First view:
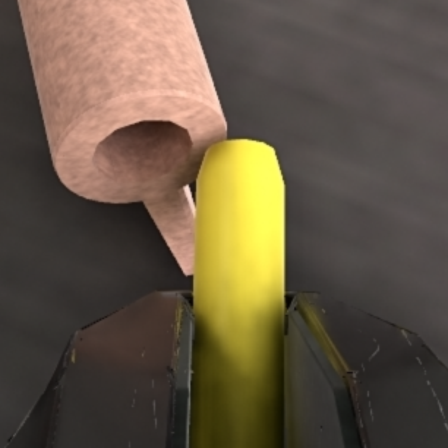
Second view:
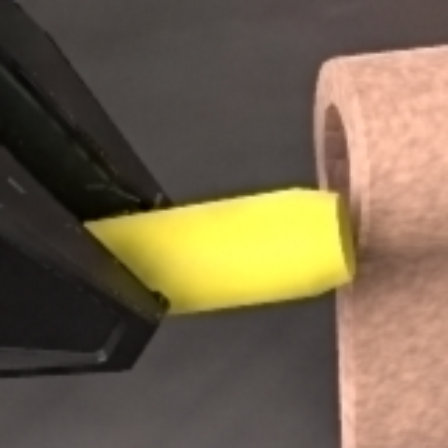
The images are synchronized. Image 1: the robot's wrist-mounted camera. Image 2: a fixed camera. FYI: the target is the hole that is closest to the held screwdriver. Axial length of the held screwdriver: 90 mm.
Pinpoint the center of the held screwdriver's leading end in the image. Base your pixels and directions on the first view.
[240, 153]

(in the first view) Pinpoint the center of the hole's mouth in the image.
[142, 152]

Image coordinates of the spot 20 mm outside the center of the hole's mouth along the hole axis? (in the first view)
[193, 339]

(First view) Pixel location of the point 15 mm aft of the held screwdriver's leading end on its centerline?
[238, 305]

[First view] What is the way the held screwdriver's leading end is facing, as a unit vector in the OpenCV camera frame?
[0.00, -0.94, 0.34]

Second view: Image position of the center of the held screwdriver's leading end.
[345, 236]

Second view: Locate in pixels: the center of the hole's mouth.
[336, 161]

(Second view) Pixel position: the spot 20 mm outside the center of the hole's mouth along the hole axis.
[86, 187]

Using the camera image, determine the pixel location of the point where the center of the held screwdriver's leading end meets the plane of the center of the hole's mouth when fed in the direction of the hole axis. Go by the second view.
[363, 234]

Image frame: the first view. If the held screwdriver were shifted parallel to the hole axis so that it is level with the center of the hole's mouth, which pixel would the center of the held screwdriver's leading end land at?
[237, 142]

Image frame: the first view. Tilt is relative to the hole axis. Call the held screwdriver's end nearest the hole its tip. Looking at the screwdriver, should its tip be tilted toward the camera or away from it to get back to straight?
away

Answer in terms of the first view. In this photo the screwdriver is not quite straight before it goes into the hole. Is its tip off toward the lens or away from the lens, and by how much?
Toward the lens, 11°

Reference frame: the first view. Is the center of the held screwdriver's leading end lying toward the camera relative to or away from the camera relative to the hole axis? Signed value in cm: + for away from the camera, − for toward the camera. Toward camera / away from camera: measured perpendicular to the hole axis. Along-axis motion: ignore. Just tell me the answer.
0.28

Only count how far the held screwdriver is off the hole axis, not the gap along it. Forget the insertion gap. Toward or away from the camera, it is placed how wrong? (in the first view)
Too far away from the camera
